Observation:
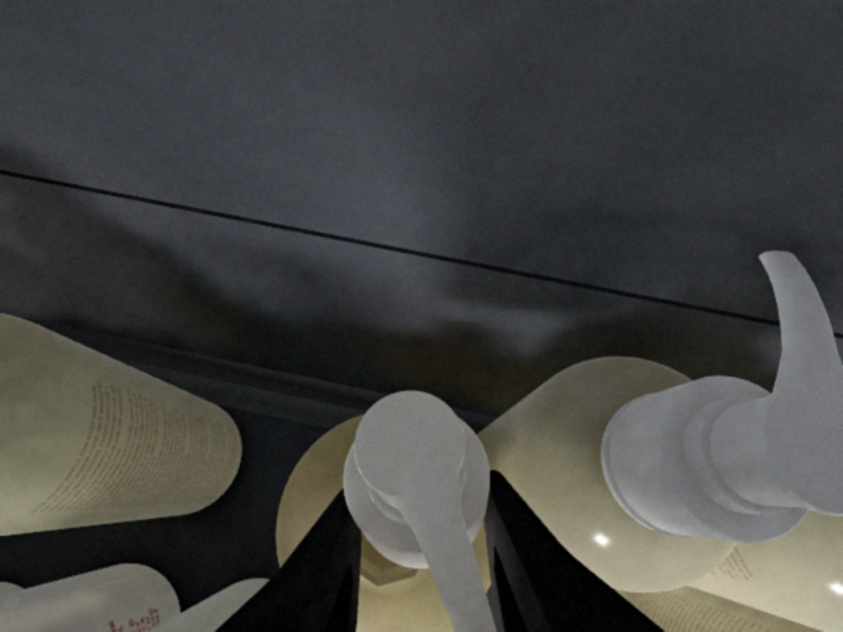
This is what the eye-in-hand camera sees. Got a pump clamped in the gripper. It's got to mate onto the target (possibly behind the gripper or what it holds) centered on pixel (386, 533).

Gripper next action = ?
Tilt the pump's rear end 5° to the right and 13° toward the bottom of the picture, pivoting on its leading end. Move the pump 8.3 mm to the left and 8.8 mm toward the bottom of the picture. Then push it straight on.

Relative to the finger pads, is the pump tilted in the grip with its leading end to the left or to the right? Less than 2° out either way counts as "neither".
neither

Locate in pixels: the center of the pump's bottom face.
(421, 496)

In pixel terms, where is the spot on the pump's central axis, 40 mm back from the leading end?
(408, 440)

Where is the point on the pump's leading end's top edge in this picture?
(422, 434)

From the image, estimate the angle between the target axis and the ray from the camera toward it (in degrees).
5°

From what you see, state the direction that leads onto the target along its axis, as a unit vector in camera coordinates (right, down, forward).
[-0.03, 0.33, 0.94]

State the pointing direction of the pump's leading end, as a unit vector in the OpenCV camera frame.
[0.05, 0.53, 0.85]

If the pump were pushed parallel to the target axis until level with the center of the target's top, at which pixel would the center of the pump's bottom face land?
(419, 495)

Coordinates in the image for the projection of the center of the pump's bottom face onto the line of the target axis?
(383, 538)
